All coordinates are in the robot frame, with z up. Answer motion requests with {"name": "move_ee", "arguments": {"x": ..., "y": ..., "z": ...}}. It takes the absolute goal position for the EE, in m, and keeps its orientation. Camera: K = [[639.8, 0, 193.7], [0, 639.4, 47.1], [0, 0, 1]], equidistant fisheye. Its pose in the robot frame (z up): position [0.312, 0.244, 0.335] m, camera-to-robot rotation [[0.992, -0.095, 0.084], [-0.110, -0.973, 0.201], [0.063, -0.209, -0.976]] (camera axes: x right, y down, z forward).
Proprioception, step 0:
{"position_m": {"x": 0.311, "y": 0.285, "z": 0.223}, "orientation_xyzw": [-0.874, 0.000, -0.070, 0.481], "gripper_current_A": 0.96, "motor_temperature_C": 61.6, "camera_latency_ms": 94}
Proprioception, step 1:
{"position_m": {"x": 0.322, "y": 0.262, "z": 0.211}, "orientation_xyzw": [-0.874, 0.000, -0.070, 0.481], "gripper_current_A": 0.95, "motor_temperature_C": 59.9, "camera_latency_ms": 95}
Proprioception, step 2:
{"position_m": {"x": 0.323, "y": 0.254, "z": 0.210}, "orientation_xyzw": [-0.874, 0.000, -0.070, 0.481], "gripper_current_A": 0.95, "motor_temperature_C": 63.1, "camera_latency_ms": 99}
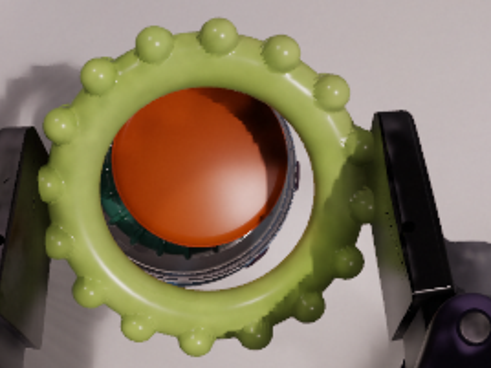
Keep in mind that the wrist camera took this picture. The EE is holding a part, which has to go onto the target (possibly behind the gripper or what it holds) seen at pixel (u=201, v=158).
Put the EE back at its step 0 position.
{"name": "move_ee", "arguments": {"x": 0.311, "y": 0.285, "z": 0.223}}

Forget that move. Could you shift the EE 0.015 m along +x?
{"name": "move_ee", "arguments": {"x": 0.338, "y": 0.254, "z": 0.210}}
